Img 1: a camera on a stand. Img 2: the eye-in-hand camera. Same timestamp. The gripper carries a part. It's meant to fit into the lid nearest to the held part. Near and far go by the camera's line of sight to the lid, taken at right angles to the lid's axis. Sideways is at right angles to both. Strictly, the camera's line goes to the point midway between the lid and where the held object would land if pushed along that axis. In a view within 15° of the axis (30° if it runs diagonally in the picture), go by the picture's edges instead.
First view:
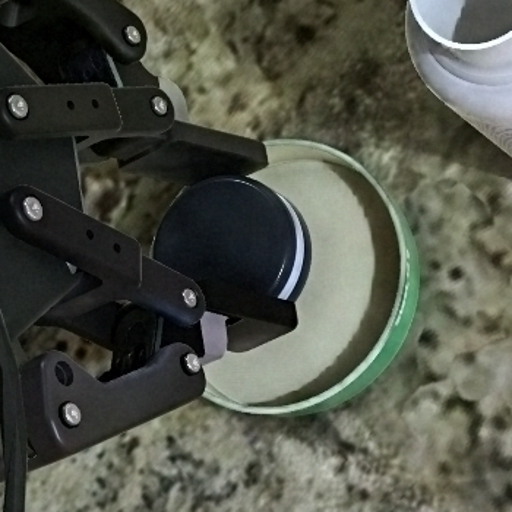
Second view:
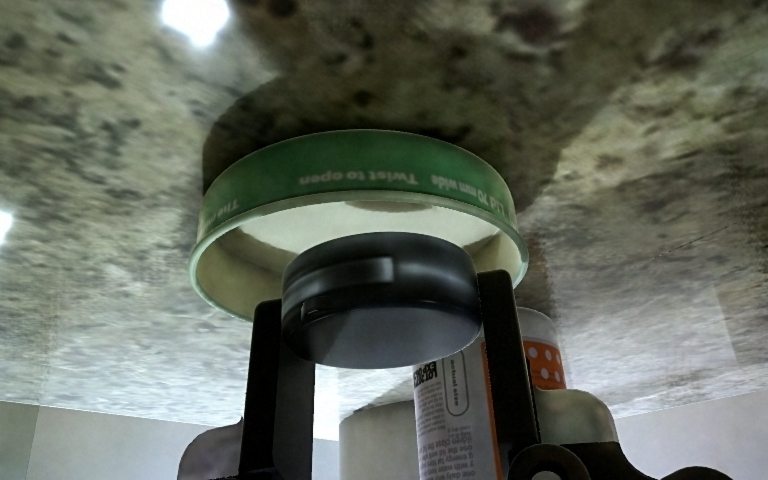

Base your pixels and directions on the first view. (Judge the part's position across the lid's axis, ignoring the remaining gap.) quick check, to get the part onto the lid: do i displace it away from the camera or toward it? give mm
toward the camera, 8.5 mm

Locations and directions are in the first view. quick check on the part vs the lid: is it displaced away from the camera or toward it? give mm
away from the camera, 8.5 mm

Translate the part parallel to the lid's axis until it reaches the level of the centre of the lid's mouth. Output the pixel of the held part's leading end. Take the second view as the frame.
[378, 267]

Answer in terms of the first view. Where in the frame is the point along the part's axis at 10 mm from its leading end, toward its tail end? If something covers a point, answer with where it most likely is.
[225, 251]

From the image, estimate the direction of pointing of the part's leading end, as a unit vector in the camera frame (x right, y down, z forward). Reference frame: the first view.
[0.51, 0.23, 0.83]

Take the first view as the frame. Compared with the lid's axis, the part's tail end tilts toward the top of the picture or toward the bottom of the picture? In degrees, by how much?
0.0 deg

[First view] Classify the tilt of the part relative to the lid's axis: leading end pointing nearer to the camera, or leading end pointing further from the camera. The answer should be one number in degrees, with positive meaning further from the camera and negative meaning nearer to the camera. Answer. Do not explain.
-1.5

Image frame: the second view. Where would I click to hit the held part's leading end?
[378, 276]

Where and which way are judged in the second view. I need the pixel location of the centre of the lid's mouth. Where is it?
[360, 282]

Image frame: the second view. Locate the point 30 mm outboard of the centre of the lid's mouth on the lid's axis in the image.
[365, 420]

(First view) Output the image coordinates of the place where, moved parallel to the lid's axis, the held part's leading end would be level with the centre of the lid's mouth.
[245, 261]

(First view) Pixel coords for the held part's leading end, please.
[241, 260]

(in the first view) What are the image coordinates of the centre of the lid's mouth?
[271, 274]

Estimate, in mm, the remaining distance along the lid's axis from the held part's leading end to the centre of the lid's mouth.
2.2 mm

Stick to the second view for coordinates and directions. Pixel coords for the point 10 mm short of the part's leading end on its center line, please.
[381, 321]

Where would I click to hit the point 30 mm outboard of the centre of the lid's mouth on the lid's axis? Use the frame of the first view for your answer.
[224, 249]

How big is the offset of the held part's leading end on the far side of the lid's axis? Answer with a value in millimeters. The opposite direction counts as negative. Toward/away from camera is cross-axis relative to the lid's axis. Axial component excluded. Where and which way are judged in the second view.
-7.5

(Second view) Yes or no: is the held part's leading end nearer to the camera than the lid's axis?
Yes
